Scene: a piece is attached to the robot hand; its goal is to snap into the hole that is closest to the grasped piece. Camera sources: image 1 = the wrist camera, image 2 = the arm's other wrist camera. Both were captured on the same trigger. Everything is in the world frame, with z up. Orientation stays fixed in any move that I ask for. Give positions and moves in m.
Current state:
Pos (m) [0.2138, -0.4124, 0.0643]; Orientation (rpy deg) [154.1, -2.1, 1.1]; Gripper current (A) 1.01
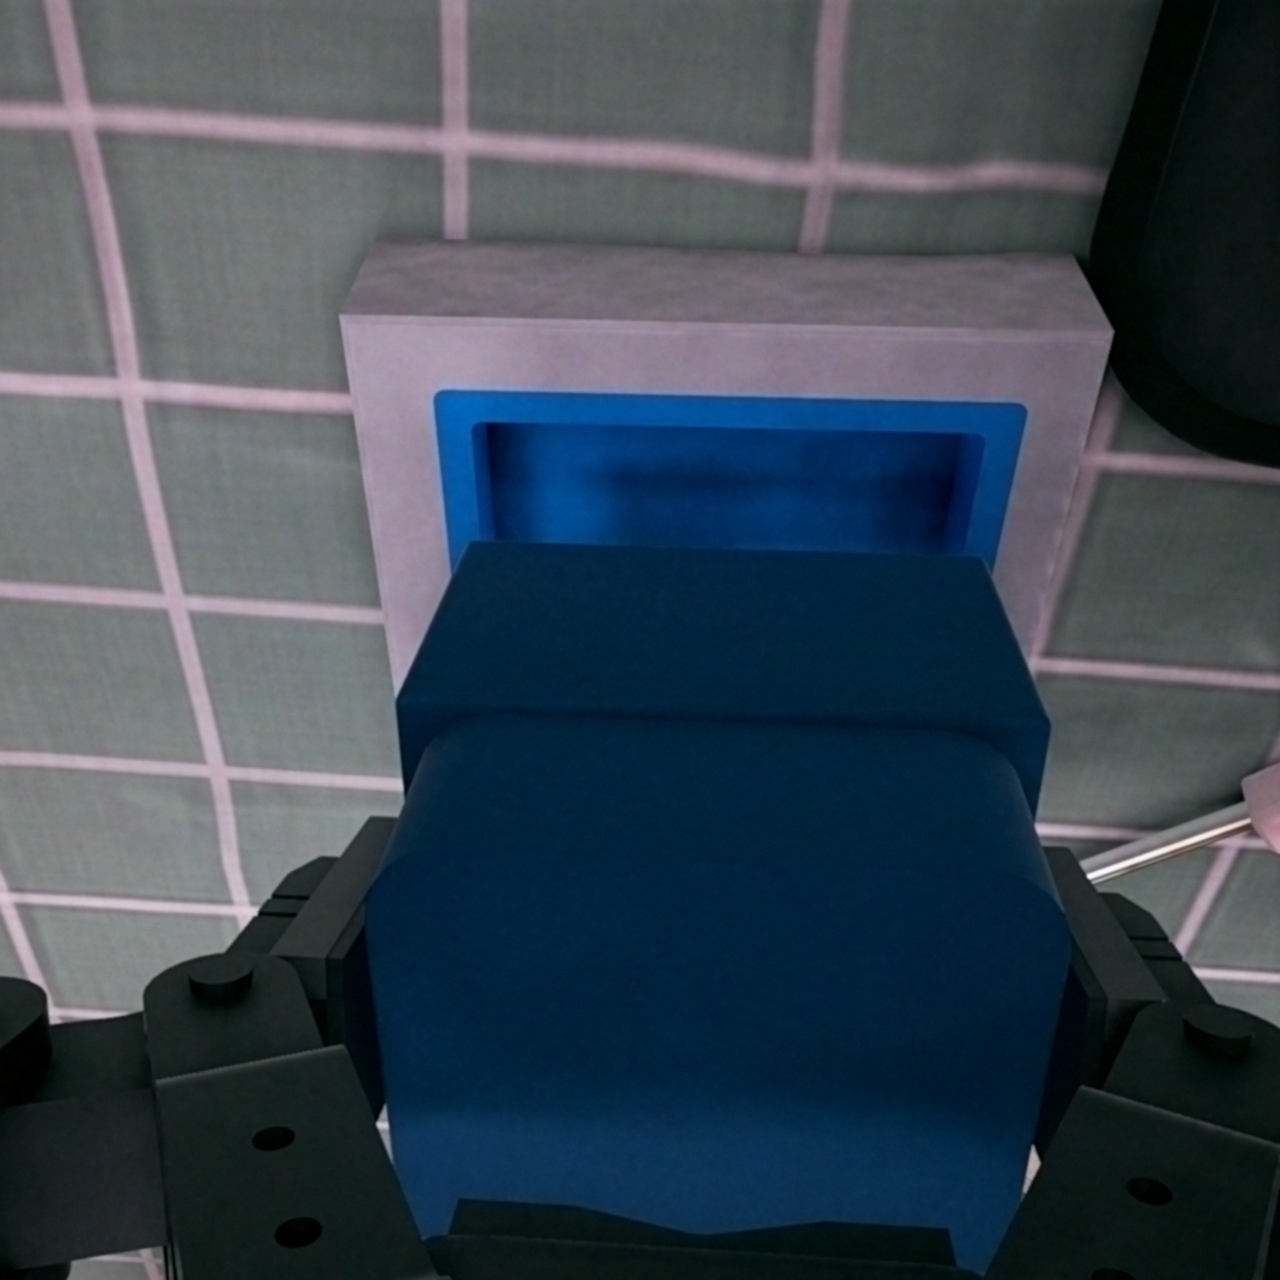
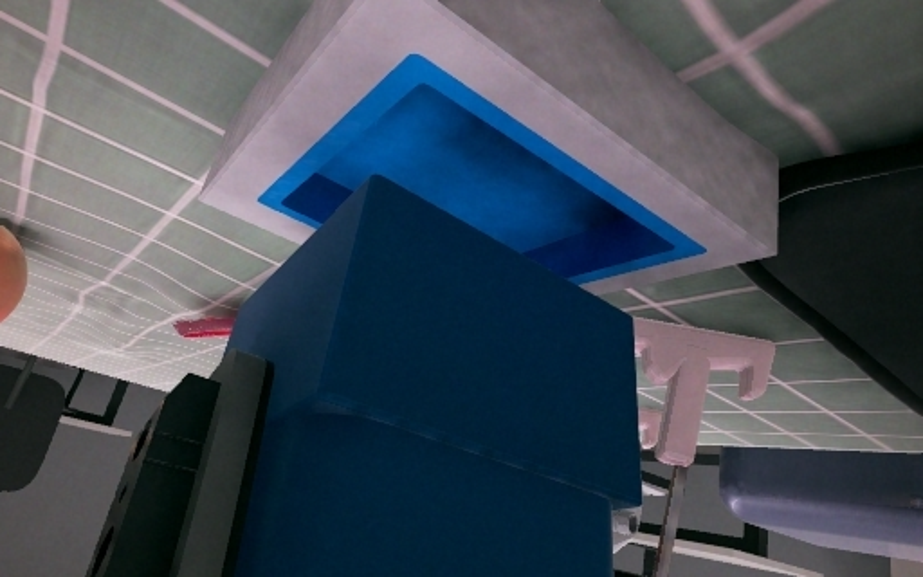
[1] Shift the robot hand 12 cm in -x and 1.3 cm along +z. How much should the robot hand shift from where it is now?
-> [-0.1200, 0.0000, 0.0130]
